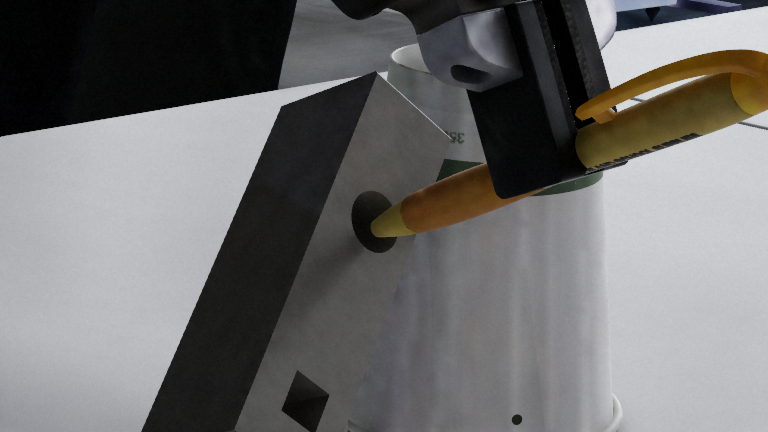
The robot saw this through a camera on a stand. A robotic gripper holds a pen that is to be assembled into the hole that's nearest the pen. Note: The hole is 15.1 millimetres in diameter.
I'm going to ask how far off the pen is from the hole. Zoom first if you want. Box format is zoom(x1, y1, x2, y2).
zoom(300, 150, 490, 340)
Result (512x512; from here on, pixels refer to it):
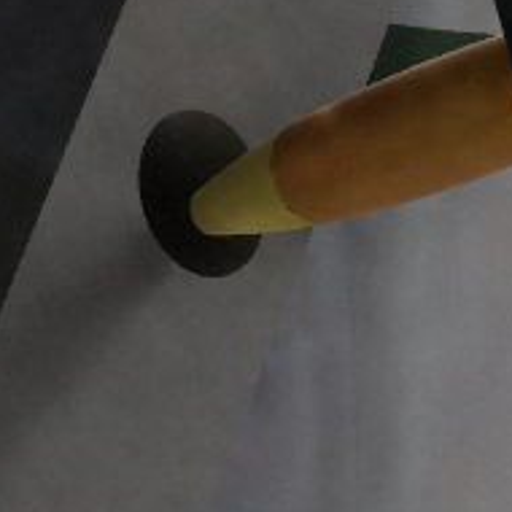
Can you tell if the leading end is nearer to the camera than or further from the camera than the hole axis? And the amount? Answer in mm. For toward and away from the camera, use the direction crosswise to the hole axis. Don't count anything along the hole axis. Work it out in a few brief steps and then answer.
Leading end at (208, 212), hole at (202, 193)
Gap along the axis ≈ 1.4 mm
Pushed straight in, it lands at (197, 215)
Its miss has a component of 10.8 px nearer to the camera
Scale that way ≈ 8.14 px/mm
Offset = 10.8 / 8.14 = 1.3 mm
So: 1.3 mm nearer
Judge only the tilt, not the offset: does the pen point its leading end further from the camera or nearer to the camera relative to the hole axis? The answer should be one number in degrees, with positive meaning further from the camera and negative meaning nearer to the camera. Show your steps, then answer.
Leading end at (208, 212)
30 mm back along its center line: (419, 132)
If it were straight, that would be at (451, 142)
The difference has a component of 26.4 px nearer to the camera
At about 8.18 px/mm, that's 26.4 / 8.18 = 3.2 mm
Its tail end leans asin(3.2 / 30) = 6° that way, so its leading end points further from the camera
So: 6
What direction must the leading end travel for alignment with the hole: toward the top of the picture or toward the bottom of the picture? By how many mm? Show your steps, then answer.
Leading end at (208, 212), hole at (202, 193)
Gap along the axis ≈ 1.4 mm
Pushed straight in, it lands at (197, 215)
Its miss has a component of 19.6 px toward the bottom of the picture
Scale that way ≈ 11.42 px/mm
Offset = 19.6 / 11.42 = 1.7 mm
So: 1.7 mm up
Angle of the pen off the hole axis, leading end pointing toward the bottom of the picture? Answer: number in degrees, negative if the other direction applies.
3
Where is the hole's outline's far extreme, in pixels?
(260, 176)
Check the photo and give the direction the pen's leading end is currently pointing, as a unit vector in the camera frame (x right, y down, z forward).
[-0.59, 0.22, 0.78]
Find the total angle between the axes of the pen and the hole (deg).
7
